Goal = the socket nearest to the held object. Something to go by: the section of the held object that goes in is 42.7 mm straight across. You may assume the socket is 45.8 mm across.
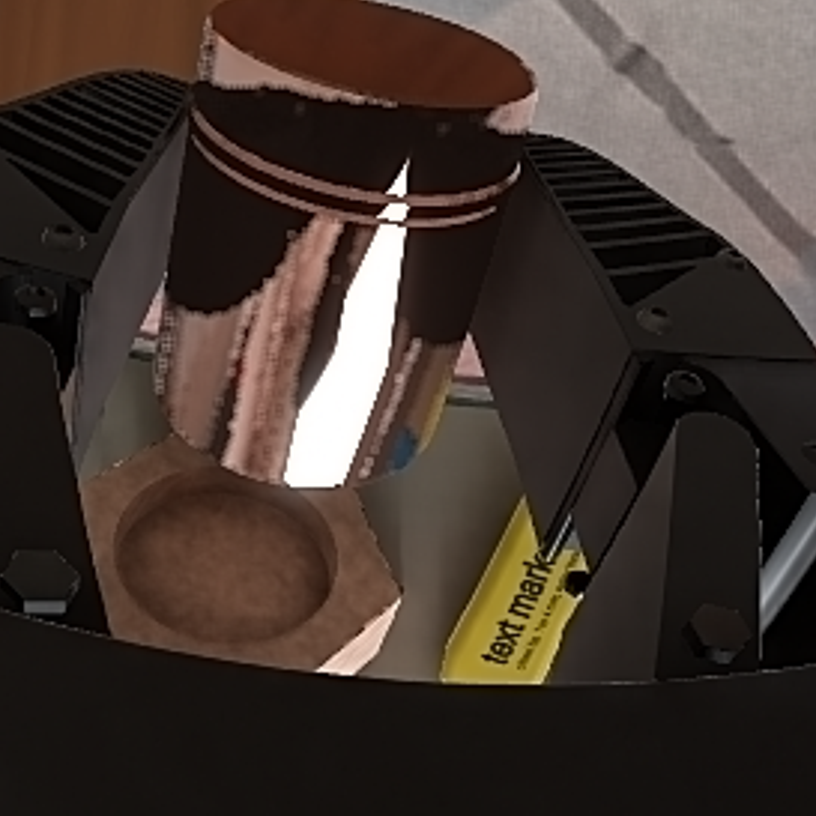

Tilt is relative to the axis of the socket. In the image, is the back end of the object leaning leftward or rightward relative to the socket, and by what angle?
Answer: Rightward, 2°
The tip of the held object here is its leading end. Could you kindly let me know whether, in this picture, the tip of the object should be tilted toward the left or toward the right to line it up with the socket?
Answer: The tip should be tilted toward the right.
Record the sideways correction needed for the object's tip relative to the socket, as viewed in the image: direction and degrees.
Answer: Right, 2°
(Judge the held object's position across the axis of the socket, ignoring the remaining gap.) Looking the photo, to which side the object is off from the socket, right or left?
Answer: Right
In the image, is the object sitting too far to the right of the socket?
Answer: Yes
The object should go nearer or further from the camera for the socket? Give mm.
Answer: Further, 11.2 mm.
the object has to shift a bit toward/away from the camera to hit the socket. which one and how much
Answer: away, 11.2 mm
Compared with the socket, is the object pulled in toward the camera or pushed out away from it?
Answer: Pulled in
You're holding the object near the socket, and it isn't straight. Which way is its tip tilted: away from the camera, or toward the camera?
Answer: toward
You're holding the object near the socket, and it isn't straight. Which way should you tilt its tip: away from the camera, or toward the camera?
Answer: away
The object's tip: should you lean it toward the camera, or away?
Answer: away
